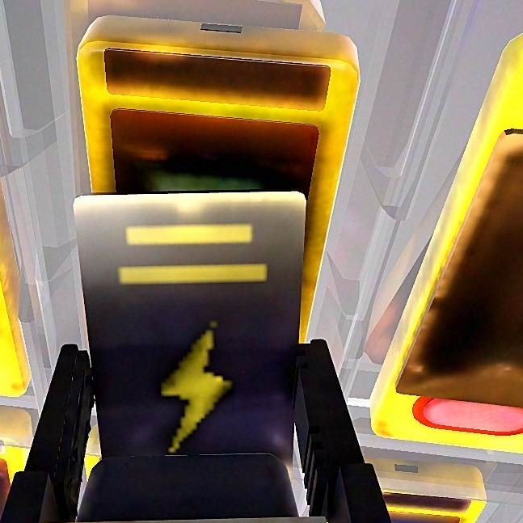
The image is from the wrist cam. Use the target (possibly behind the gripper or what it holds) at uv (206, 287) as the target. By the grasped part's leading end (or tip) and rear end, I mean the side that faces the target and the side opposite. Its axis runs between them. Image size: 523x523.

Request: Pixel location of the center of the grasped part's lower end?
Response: [195, 371]

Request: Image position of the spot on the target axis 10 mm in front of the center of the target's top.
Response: [202, 314]

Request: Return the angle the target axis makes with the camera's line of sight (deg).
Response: 44°

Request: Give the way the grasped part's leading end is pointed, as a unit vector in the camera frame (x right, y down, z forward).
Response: [-0.02, -0.45, 0.89]

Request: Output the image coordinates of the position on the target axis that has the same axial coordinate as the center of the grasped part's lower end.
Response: [194, 370]

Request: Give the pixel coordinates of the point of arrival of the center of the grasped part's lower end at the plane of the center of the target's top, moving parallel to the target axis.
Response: [207, 289]

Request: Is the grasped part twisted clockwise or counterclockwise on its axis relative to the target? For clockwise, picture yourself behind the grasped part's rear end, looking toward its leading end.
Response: Counterclockwise

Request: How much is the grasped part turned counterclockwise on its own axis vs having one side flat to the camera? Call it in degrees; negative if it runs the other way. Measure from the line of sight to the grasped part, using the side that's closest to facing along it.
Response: +2

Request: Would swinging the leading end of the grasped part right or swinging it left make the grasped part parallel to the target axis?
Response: Right

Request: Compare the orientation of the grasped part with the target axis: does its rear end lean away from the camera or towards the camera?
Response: Towards
